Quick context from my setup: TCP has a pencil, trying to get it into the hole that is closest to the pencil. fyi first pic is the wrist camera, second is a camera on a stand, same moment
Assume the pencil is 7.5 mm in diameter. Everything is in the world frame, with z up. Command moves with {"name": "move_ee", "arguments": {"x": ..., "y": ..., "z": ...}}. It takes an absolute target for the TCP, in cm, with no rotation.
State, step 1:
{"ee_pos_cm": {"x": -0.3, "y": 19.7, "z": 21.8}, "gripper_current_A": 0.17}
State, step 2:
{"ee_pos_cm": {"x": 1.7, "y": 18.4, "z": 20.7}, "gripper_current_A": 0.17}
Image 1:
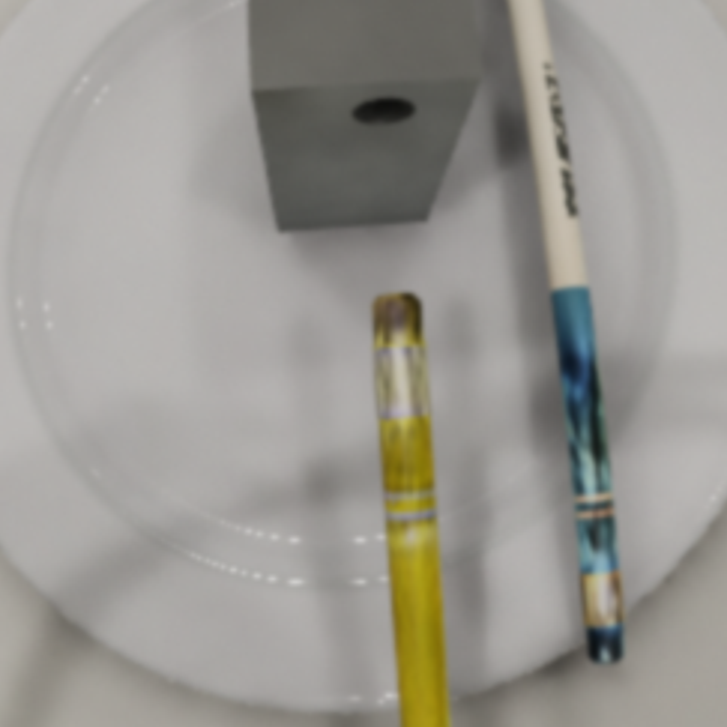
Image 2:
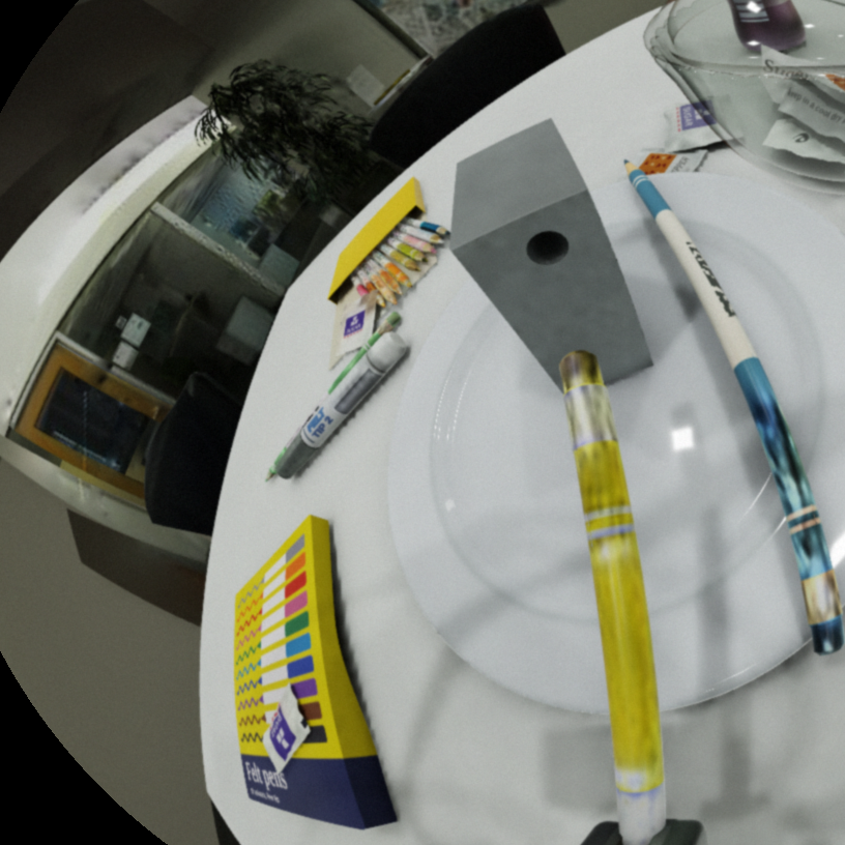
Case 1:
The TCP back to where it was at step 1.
{"name": "move_ee", "arguments": {"x": -0.3, "y": 19.7, "z": 21.8}}
